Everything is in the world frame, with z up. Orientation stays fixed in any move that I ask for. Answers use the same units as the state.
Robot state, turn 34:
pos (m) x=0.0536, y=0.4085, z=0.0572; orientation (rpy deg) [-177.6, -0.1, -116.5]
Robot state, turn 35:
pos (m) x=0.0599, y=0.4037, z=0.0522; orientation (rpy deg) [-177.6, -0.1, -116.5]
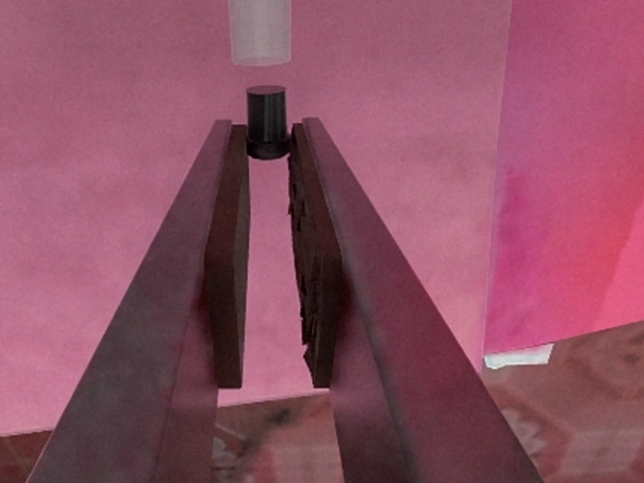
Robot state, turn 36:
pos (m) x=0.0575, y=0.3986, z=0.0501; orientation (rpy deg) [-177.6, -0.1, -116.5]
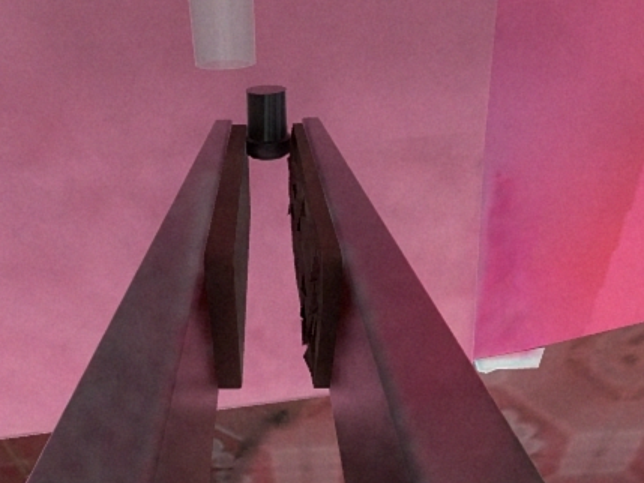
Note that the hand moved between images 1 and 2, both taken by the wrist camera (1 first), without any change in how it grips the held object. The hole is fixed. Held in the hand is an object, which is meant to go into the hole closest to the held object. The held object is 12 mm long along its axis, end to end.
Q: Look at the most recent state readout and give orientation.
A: [-177.6, -0.1, -116.5]
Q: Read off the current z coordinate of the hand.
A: 0.0501 m
